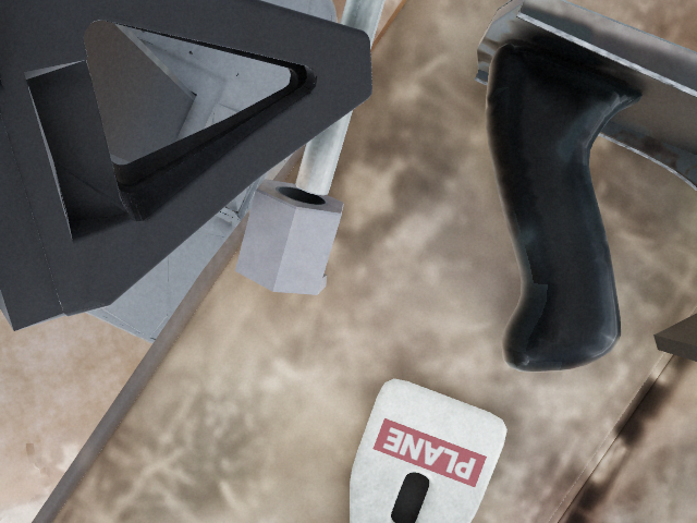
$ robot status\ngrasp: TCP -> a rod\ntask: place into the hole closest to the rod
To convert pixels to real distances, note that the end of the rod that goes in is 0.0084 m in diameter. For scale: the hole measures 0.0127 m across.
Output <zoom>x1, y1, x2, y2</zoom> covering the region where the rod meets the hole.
<zoom>230, 110, 360, 240</zoom>
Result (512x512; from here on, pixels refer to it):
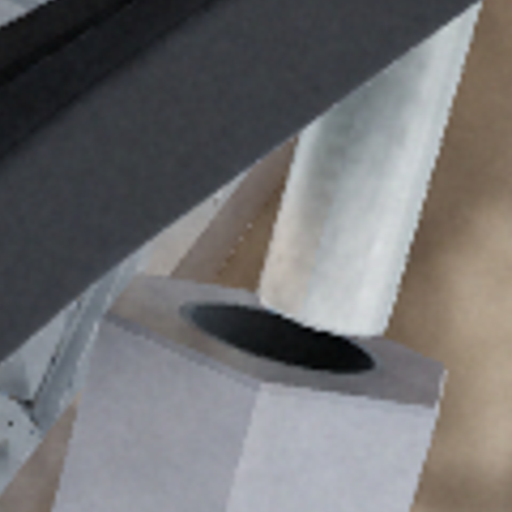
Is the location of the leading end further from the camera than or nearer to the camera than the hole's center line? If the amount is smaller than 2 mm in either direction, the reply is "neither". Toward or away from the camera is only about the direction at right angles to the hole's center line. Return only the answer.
nearer
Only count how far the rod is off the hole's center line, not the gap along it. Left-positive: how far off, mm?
-2 mm
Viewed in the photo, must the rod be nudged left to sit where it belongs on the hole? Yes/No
Yes
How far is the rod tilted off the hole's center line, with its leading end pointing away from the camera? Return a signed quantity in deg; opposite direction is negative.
1
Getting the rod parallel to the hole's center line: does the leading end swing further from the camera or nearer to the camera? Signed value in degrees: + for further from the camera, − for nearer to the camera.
-1
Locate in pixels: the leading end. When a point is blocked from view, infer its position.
(318, 321)
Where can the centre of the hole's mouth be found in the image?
(282, 338)
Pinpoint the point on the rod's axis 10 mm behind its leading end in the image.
(362, 167)
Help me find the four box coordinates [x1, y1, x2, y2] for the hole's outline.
[189, 304, 374, 373]
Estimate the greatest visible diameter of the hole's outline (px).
192
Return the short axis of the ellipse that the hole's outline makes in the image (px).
46
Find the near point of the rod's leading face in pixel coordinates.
(314, 338)
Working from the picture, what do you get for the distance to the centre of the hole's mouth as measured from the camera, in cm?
17.4 cm
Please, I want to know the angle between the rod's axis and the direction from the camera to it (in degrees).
76
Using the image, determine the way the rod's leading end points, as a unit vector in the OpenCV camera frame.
[-0.29, 0.90, 0.32]
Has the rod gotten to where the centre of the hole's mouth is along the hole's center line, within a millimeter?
no
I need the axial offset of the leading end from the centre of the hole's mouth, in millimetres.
4
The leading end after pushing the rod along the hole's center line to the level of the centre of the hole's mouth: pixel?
(302, 377)
